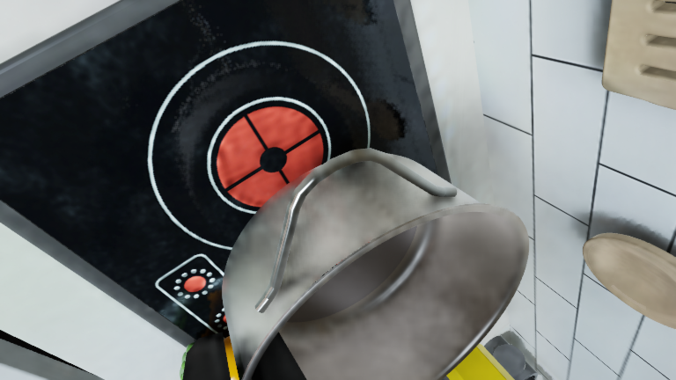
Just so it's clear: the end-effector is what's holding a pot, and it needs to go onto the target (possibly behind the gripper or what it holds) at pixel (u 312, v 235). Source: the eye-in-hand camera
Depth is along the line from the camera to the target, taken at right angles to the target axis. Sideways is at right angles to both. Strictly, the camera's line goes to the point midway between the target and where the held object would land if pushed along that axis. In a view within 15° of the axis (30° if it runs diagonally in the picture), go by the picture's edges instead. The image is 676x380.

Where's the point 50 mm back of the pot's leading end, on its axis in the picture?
(399, 338)

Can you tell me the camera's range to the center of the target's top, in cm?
21.7 cm

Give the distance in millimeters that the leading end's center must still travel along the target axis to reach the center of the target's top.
40 mm

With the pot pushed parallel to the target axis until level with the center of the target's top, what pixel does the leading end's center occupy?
(305, 207)

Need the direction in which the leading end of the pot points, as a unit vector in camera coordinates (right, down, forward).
[-0.46, -0.52, 0.72]

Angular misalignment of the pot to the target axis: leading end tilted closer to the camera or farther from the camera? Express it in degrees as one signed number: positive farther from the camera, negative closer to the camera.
-4

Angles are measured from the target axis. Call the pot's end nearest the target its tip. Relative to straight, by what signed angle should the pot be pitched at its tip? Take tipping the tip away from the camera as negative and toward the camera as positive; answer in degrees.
-4°

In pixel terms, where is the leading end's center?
(338, 251)

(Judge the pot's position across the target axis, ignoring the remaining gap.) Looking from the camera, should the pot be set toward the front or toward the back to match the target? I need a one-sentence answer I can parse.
It should be set toward the back.

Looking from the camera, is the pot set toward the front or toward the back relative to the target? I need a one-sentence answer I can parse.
It is set toward the front.
